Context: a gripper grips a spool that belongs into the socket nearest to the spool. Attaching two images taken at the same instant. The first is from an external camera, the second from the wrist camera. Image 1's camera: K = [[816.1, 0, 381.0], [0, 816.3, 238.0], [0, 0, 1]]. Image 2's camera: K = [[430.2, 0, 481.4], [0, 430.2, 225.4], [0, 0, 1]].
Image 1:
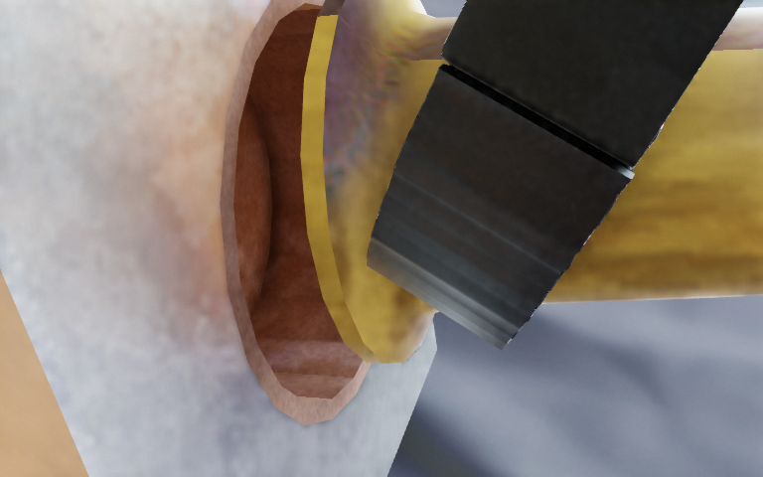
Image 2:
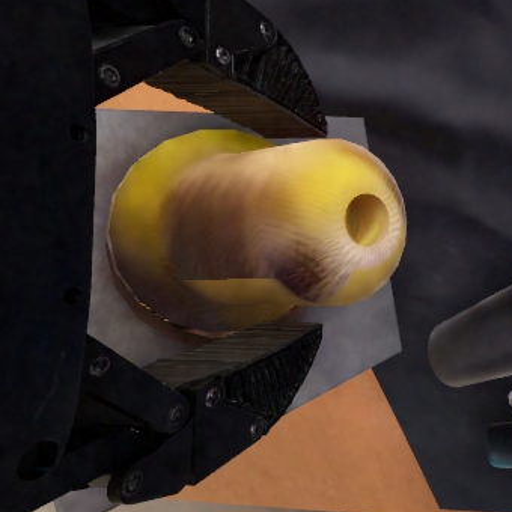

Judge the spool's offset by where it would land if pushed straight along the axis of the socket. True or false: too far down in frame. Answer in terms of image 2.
False
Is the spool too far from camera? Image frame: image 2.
No
